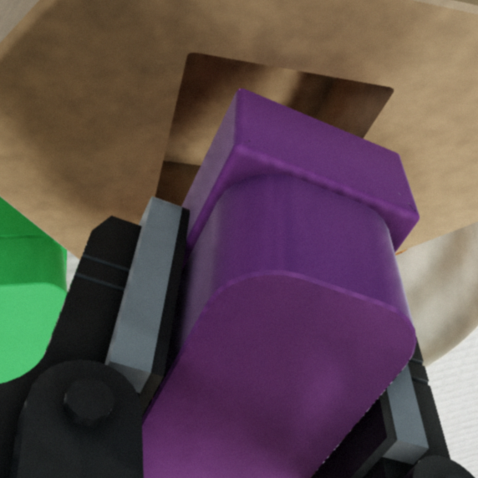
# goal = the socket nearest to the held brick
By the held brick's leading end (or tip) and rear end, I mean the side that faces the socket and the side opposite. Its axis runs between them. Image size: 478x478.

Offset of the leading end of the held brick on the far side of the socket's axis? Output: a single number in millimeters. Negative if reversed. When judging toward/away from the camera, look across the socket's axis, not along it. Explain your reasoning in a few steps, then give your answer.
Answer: Leading end at [247, 254], socket at [249, 177]
Gap along the axis ≈ 17.7 mm
Pushed straight in, it lands at [248, 175]
Its miss has a component of 1.7 px closer to the camera
Scale that way ≈ 2.6 px/mm
Offset = 1.7 / 2.6 = 0.7 mm
Answer: -0.7

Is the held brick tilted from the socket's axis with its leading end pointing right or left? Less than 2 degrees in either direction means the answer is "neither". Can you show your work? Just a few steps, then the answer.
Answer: Leading end at [247, 254]
30 mm back along its center line: [244, 380]
If it were straight, that would be at [247, 416]
The difference has a component of 2.4 px left
At about 6.27 px/mm, that's 2.4 / 6.27 = 0.4 mm
Its rear end leans asin(0.4 / 30) = 1° that way, so its leading end points right
Answer: neither

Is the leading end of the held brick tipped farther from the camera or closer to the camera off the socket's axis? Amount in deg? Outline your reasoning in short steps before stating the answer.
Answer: If it were straight, the held brick would be seen about 65° from end-on
It's seen about 40° from end-on
Its rear end leans 65 - 40 = 25° closer to the camera, so its leading end points farther from the camera
Answer: Farther, 25 degrees

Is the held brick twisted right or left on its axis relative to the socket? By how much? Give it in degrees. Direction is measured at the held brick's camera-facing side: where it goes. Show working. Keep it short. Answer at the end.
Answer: Across its leading end, its midline runs from [171, 227] to [319, 278]
Matched to the socket, that would run from [167, 238] to [324, 268]
So it's rolled about 10° right
Answer: Right, 10 degrees

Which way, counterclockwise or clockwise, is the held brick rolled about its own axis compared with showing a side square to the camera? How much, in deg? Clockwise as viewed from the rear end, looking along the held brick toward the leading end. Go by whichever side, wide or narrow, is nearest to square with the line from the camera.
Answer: Clockwise, 23 degrees

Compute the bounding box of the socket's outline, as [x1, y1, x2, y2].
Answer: [145, 51, 396, 254]

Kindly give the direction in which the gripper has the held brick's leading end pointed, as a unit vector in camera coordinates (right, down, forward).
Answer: [-0.04, -0.57, 0.82]

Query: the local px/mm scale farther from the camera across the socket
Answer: 2.6

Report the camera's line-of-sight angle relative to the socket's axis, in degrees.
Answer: 58 degrees
